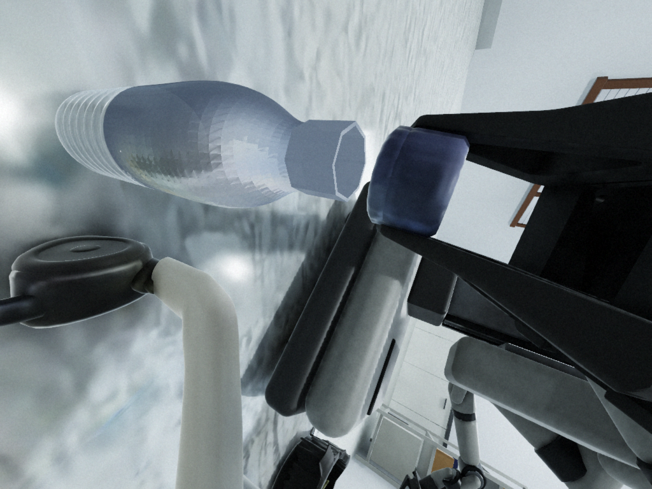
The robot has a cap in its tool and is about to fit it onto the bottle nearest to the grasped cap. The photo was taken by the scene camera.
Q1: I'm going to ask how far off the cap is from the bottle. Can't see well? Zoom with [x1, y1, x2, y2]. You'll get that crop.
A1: [320, 40, 530, 250]
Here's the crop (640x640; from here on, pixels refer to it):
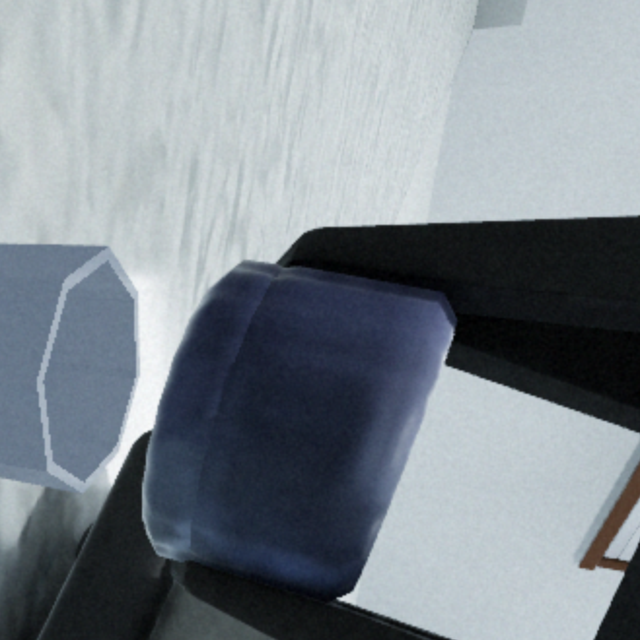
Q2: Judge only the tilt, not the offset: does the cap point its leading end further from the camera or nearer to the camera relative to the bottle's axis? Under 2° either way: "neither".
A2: nearer
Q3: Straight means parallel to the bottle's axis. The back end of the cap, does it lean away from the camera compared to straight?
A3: Yes
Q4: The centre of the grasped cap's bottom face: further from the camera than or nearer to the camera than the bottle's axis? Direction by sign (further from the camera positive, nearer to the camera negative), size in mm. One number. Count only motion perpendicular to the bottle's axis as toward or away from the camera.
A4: 2
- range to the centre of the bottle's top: 9.7 cm
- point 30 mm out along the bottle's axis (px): (348, 406)
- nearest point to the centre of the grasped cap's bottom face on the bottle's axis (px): (190, 388)
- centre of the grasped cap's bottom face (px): (190, 414)
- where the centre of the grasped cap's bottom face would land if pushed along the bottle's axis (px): (96, 402)
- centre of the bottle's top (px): (95, 377)
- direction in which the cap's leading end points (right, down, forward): [-0.88, -0.33, 0.35]
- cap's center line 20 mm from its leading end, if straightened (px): (367, 438)
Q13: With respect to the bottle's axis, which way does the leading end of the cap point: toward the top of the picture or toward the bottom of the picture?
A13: up
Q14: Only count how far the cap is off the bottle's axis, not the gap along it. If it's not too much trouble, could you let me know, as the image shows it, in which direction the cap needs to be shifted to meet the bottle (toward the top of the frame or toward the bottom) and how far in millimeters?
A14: Toward the top of the frame, 3 mm
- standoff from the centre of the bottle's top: 13 mm
